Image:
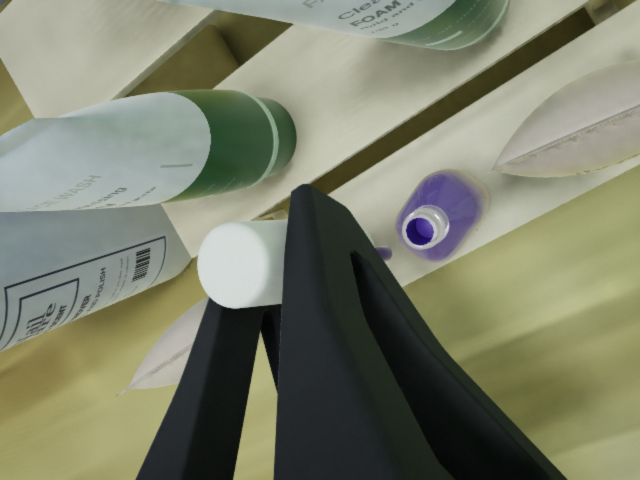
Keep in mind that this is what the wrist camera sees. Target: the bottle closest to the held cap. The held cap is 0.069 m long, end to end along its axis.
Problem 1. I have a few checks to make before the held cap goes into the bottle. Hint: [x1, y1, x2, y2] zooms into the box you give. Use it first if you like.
[350, 160, 480, 290]
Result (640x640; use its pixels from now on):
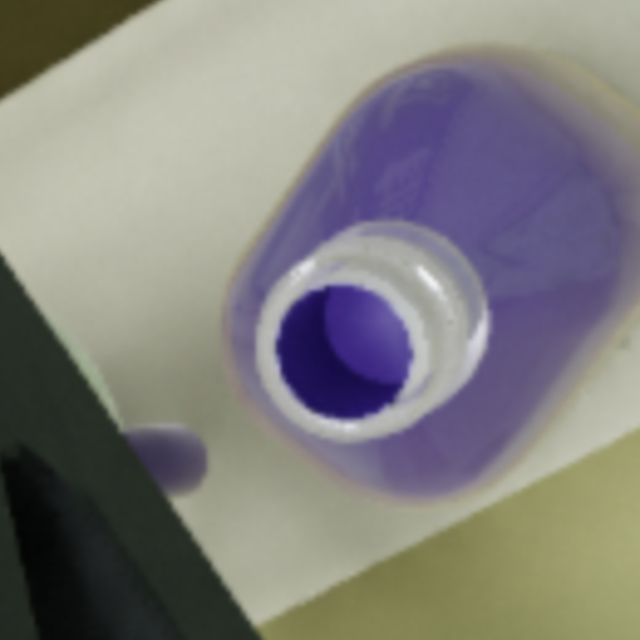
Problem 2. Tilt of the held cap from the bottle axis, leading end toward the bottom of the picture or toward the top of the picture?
Down
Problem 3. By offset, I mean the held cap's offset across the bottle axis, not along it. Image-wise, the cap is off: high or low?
High
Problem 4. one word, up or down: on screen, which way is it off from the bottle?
up
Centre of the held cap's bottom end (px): (182, 461)
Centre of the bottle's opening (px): (343, 352)
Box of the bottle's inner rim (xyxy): [276, 285, 411, 420]
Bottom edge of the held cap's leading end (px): (179, 499)
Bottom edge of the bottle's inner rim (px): (340, 420)
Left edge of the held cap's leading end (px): (146, 457)
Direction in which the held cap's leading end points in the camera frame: [0.46, -0.01, 0.89]
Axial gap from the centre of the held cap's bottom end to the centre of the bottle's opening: 46.5 mm
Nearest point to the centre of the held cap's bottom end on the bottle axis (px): (119, 518)
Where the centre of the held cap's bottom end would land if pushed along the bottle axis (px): (395, 305)
